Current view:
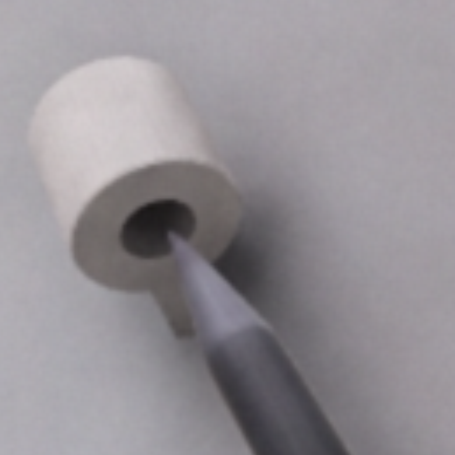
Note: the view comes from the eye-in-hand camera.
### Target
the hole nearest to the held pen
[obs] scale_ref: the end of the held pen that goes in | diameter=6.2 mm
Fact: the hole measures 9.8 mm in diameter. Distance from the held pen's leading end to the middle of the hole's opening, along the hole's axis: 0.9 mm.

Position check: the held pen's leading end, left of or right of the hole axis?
right

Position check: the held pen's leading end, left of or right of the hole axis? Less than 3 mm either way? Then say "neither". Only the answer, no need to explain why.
neither

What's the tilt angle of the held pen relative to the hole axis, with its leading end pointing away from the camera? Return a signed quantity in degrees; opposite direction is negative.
8.1

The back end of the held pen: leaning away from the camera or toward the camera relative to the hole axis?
toward

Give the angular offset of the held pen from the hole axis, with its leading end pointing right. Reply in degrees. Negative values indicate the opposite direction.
-3.5

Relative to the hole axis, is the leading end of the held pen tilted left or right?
left

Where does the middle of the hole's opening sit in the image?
[158, 229]

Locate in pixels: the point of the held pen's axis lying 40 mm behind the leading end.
[294, 442]

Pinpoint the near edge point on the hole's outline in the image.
[146, 203]

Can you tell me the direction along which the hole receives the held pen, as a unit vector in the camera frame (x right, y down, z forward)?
[-0.39, -0.72, 0.58]

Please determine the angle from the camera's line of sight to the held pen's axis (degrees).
38.8 degrees

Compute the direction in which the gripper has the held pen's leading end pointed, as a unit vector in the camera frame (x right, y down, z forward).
[-0.41, -0.61, 0.68]

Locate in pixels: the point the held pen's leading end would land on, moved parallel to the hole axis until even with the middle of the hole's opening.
[169, 229]
